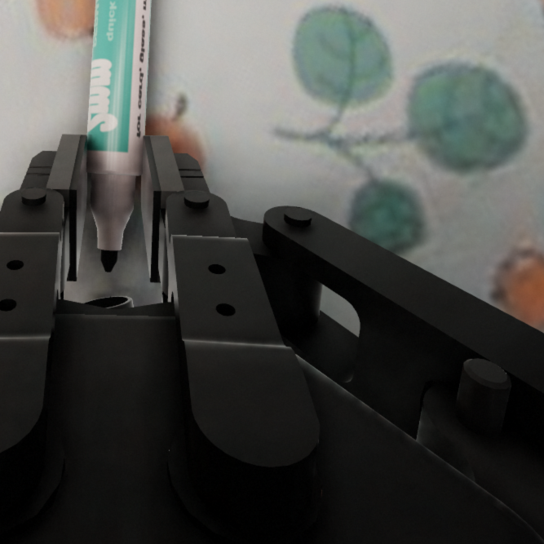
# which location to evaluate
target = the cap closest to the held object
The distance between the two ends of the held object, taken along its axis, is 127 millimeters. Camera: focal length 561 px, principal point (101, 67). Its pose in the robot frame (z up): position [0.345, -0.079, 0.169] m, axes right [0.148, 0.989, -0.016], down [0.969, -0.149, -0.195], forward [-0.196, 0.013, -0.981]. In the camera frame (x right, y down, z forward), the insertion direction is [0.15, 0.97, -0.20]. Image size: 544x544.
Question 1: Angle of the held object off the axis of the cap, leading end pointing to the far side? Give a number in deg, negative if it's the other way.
3

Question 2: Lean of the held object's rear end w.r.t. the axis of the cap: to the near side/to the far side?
Near side

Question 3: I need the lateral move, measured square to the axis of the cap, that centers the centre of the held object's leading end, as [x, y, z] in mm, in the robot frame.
[0.0, -2.3, -0.2]

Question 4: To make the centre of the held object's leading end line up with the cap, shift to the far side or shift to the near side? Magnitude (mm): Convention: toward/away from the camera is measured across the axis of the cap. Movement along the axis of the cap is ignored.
0.3 mm to the far side

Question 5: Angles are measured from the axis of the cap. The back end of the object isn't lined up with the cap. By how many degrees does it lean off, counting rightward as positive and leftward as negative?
+12°

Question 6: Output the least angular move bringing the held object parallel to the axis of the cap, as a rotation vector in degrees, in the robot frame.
[0, -2, 12]

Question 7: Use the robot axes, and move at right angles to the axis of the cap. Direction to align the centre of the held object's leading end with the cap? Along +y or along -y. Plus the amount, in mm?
2.3 mm -y

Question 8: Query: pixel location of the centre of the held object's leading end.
(108, 271)

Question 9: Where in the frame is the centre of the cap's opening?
(104, 302)

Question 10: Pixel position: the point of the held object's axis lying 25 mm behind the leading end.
(113, 177)

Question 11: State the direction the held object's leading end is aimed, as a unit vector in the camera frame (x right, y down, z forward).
[-0.06, 0.99, -0.16]

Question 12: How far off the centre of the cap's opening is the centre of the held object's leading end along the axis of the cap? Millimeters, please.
7.8 mm

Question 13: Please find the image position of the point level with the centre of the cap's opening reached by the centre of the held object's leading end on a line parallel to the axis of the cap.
(112, 301)
